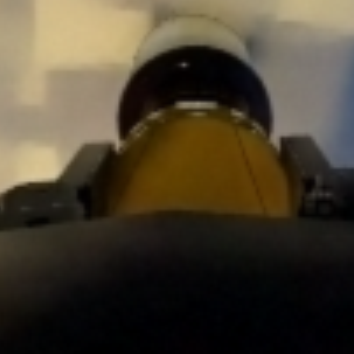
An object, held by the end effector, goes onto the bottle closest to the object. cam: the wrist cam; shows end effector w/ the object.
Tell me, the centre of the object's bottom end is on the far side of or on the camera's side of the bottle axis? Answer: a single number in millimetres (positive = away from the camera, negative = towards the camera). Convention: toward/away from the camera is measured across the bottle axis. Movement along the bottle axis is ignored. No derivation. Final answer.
-3
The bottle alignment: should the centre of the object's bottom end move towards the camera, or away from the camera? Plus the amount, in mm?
Away, 3 mm
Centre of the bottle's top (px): [197, 149]
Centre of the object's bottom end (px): [197, 186]
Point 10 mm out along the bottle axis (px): [198, 162]
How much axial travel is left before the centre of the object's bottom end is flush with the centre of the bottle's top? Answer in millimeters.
Hard to tell from this far: probably 30 to 50 mm. A closer look would help.
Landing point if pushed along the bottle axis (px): [194, 140]
